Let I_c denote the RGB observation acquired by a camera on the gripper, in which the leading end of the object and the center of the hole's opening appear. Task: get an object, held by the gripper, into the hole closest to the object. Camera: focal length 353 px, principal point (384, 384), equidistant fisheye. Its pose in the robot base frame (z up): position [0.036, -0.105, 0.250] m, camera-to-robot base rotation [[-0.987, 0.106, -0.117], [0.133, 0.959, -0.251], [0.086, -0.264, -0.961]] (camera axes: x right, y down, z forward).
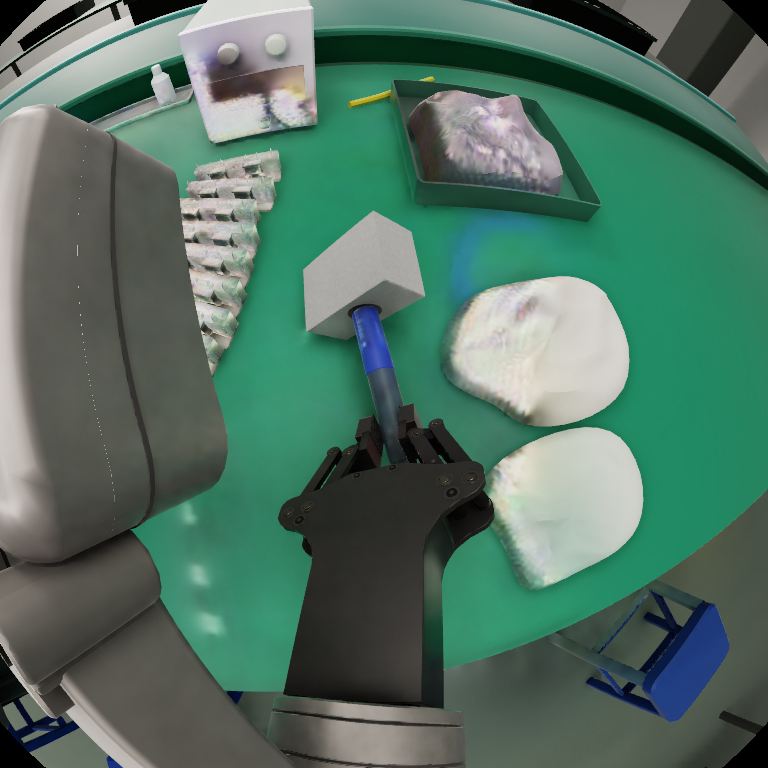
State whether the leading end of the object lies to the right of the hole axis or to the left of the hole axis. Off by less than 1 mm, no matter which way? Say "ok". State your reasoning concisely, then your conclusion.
Leading end at (364, 311), hole at (364, 312)
Gap along the axis ≈ 1.2 mm
Pushed straight in, it lands at (364, 310)
Its miss has a component of 0.4 px left
Scale that way ≈ 1.56 px/mm
Offset = 0.4 / 1.56 = 0.3 mm
Answer: ok
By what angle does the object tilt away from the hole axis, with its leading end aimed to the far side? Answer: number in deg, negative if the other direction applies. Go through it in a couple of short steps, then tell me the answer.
If it were straight, the object would be seen about 63° from end-on
It's seen about 62° from end-on
Its back end leans 63 - 62 = 1° to the near side, so its leading end points to the far side
Answer: 1
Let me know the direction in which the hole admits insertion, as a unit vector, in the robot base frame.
[0.00, -1.00, 0.00]
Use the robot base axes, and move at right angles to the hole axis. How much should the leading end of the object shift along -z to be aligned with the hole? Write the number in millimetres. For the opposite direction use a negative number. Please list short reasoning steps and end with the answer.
Move right ≈ 0.2 mm, along [-1.00, 0.00, 0.09]
Move to the far side ≈ 3.1 mm, along [-0.09, 0.00, -1.00]
z: 0.2 × 0.09 + 3.1 × -1.0 = -3.1 mm
Answer: 3.1
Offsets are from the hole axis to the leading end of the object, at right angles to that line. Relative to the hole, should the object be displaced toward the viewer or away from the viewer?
Away from the viewer
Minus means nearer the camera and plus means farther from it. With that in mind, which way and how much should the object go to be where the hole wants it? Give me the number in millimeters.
+3.1 mm
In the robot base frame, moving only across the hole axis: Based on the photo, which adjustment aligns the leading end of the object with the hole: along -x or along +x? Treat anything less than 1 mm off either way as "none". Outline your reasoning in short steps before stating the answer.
Move right ≈ 0.2 mm, along [-1.00, 0.00, 0.09]
Move to the far side ≈ 3.1 mm, along [-0.09, 0.00, -1.00]
x: 0.2 × -1.0 + 3.1 × -0.09 = -0.5 mm
Answer: none
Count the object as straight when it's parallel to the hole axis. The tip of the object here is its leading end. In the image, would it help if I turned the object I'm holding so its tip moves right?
Yes
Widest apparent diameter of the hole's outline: 34 px
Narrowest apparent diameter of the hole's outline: 15 px
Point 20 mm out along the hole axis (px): (368, 340)
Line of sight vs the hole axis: 63°
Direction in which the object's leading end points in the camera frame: [-0.25, -0.93, 0.27]
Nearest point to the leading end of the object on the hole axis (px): (364, 313)
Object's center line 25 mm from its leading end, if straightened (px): (368, 347)
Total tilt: 7°
